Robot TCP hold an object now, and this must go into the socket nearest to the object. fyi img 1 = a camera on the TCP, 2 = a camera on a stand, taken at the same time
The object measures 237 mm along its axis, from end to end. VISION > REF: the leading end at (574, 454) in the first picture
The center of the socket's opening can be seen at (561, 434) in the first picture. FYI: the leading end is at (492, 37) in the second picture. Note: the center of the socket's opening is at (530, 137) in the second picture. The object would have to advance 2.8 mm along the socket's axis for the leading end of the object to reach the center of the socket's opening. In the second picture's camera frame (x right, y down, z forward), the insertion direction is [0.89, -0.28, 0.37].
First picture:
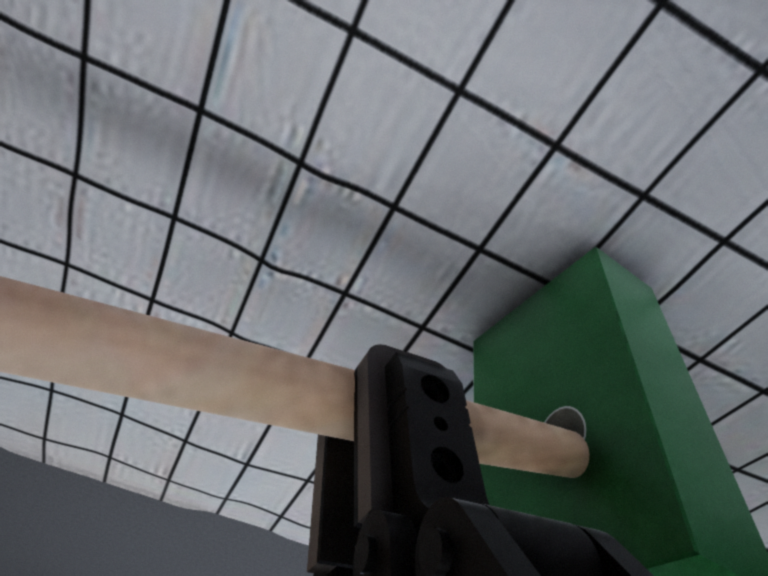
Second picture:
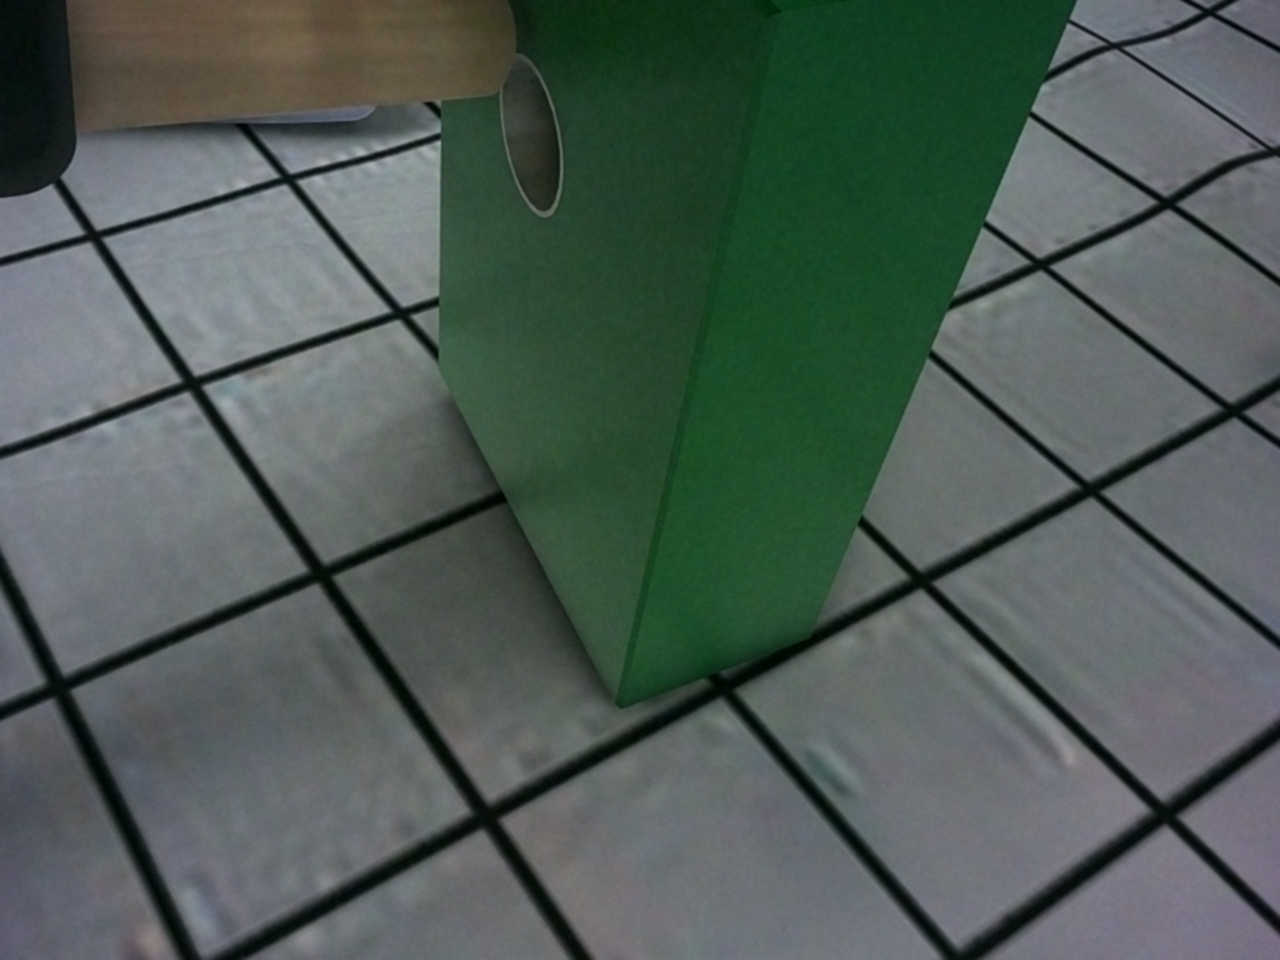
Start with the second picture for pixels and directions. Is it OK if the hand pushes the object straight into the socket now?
No. Tilt the object's tail end 6° down in the image and 12° farther from the camera, pivoting on its leading end. Shift the object 11.2 mm down in the image and 1.9 mm farther from the camera. Then push it straight in.
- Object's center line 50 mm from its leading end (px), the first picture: (419, 419)
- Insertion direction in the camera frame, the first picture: [0.82, 0.50, 0.28]
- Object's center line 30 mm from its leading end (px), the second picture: (227, 45)
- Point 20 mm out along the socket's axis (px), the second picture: (361, 170)
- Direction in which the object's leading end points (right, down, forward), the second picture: [0.80, -0.21, 0.56]
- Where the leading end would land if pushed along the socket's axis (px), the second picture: (516, 33)
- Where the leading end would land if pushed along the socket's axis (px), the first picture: (581, 458)
